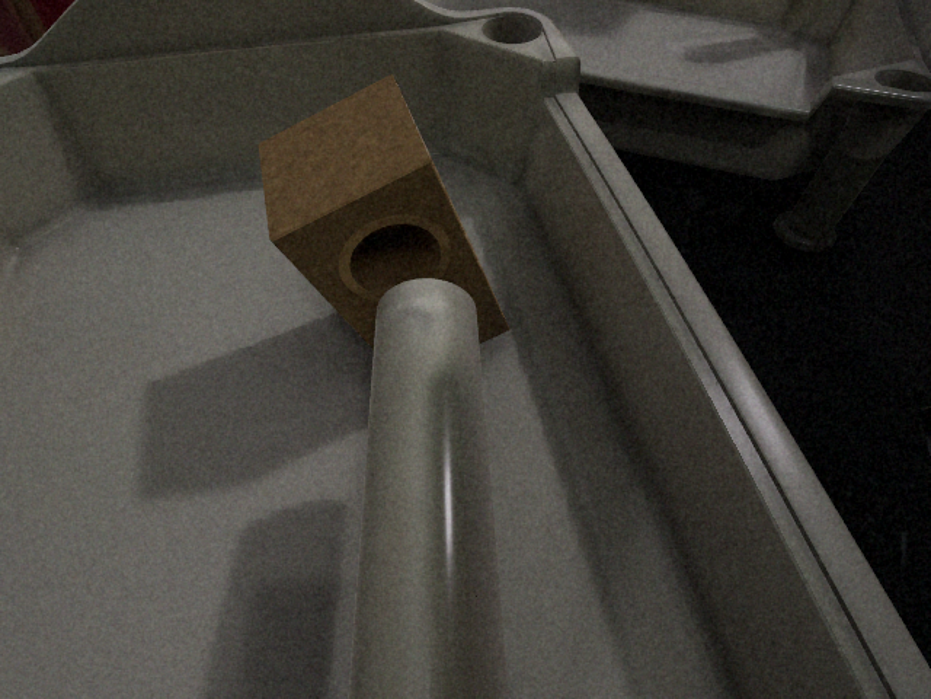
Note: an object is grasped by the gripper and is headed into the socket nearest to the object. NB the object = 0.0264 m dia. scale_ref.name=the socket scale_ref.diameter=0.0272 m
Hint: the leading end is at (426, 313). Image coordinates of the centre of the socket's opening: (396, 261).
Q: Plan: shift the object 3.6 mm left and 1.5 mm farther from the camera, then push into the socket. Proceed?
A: Not yet. Swing the object's rear end 13.5 degrees right and 4.0 degrees farther from the camera, pivoting on its leading end. Then make that move, and guide it straight in.
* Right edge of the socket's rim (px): (440, 247)
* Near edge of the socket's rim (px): (384, 226)
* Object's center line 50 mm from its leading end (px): (428, 491)
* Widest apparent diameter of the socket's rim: 93 px
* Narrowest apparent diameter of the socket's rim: 68 px
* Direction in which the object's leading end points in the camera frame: [-0.05, -0.78, 0.62]
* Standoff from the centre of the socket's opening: 23.6 mm
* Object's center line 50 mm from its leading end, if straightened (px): (485, 485)
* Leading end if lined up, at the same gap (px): (415, 320)
